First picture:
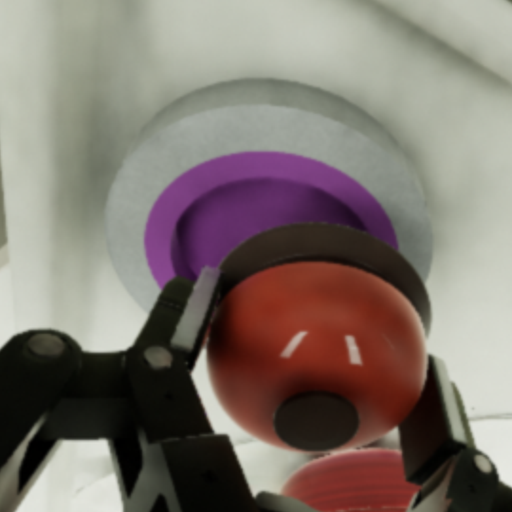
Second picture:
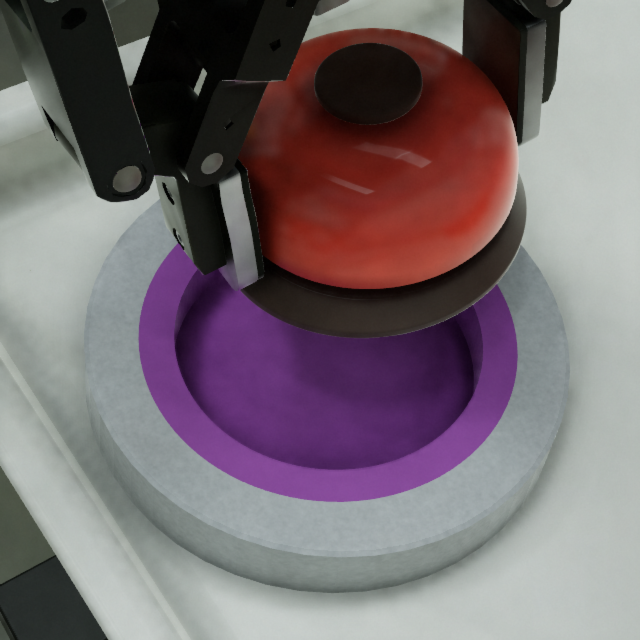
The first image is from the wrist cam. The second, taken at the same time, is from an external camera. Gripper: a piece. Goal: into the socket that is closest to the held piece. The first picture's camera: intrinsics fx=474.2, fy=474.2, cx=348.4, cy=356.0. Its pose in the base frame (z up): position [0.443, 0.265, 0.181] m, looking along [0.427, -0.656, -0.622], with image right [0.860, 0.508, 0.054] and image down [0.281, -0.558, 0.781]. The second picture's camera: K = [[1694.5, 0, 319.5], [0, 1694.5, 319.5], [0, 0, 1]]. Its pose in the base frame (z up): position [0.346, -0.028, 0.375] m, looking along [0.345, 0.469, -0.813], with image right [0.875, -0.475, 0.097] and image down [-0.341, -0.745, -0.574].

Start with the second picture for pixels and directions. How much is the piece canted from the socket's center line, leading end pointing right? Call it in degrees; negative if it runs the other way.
7.9

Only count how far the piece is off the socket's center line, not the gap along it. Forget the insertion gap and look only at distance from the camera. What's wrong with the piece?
Too far from the camera.

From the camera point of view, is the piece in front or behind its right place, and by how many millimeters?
Behind, 15.5 mm

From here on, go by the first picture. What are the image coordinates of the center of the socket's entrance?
(275, 269)

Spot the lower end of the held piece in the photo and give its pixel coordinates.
(319, 319)

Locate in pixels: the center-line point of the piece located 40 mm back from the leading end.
(312, 415)

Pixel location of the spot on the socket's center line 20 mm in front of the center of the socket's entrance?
(273, 308)

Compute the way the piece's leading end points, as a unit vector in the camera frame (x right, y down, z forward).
[0.00, -0.70, 0.72]

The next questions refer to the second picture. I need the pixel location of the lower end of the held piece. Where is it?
(368, 215)

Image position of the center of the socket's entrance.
(329, 337)

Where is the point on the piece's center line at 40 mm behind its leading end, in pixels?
(365, 93)

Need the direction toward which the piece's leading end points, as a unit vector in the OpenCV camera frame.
[0.04, 0.59, 0.81]

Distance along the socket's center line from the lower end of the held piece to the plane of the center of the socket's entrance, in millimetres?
28.1 mm

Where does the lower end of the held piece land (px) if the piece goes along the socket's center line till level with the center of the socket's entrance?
(354, 288)

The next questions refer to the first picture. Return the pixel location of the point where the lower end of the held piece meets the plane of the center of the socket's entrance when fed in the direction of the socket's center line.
(318, 262)

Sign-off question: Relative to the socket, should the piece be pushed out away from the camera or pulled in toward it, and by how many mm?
Out away from the camera, 3.9 mm

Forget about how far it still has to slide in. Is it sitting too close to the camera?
Yes

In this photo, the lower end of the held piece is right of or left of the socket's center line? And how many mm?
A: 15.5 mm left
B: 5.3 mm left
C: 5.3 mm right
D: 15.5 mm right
D
